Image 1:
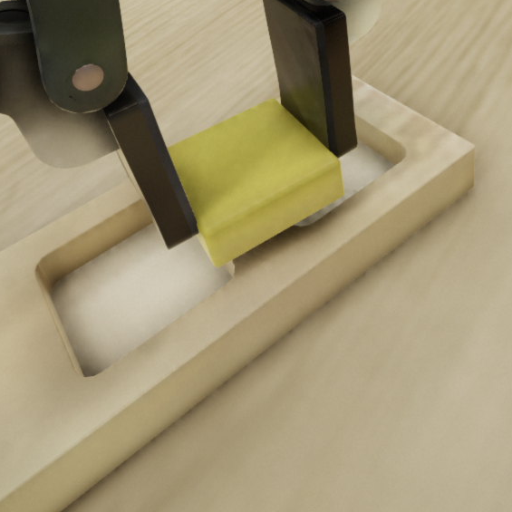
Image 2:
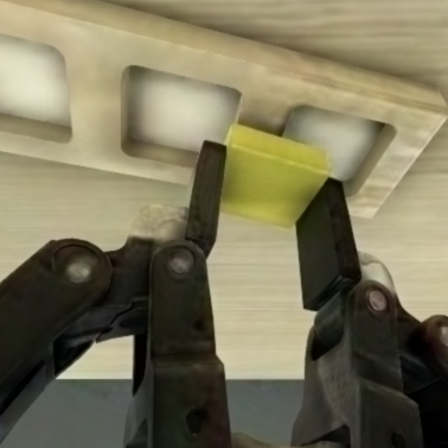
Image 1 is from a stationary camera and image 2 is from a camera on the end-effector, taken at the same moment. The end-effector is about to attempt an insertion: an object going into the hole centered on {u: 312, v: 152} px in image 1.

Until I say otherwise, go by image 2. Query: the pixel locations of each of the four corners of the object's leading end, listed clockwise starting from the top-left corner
[232, 120], [328, 149], [290, 206], [206, 185]
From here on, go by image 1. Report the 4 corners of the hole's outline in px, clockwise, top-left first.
[218, 152], [321, 92], [413, 152], [299, 232]
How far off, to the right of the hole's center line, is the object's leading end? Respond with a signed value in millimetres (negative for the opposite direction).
-16.0
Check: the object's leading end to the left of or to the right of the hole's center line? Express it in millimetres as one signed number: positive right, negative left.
-16.0
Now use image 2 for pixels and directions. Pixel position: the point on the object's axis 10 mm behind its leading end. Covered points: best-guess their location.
[264, 190]
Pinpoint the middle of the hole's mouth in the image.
[327, 156]
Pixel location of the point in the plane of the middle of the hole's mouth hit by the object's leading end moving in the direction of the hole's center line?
[264, 156]
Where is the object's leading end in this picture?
[264, 168]
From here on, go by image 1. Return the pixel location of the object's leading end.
[252, 191]
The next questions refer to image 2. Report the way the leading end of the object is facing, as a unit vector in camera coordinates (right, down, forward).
[0.01, -0.72, 0.70]
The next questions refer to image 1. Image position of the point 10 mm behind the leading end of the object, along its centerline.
[244, 159]
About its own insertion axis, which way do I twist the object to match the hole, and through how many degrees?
Counterclockwise, through 6 degrees.
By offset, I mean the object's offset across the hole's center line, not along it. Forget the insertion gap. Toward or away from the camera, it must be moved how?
Away from the camera
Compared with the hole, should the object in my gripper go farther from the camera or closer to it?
It should go farther from the camera.
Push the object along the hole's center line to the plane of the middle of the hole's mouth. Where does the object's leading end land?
[257, 208]
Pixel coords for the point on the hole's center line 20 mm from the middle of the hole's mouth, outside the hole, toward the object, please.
[301, 89]
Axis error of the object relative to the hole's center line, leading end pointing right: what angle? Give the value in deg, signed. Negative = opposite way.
0
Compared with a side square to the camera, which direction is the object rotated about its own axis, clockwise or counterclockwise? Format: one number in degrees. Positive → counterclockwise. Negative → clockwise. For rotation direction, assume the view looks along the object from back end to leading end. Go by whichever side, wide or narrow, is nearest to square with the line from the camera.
17
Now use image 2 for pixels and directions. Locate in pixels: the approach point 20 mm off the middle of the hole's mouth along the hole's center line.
[335, 201]
